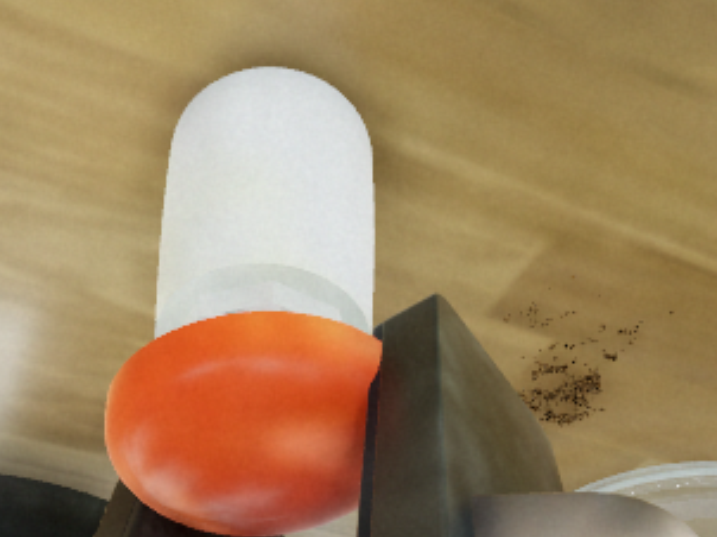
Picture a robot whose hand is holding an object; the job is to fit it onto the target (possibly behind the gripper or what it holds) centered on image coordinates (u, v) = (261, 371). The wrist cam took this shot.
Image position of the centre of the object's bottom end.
[260, 409]
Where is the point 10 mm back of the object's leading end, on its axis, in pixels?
[266, 501]
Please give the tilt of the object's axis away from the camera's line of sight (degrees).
55°
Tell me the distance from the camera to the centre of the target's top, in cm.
9.6 cm
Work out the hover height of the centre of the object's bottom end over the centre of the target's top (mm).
18.3 mm
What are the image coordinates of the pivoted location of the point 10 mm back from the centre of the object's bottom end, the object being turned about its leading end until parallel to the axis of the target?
[256, 497]
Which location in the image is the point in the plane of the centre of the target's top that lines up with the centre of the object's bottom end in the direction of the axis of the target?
[266, 285]
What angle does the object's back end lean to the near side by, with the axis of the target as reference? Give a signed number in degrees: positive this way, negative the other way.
-4
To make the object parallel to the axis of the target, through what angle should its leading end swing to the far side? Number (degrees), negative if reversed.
4
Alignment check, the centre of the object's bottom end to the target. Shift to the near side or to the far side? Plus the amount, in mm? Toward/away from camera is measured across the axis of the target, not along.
far side, 14.6 mm
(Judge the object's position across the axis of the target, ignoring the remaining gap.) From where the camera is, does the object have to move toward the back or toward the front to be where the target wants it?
back
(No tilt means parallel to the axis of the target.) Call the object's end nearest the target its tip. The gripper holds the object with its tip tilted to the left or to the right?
The tip is tilted to the left.
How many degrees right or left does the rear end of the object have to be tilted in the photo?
5° left.
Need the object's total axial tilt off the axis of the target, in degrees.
6°
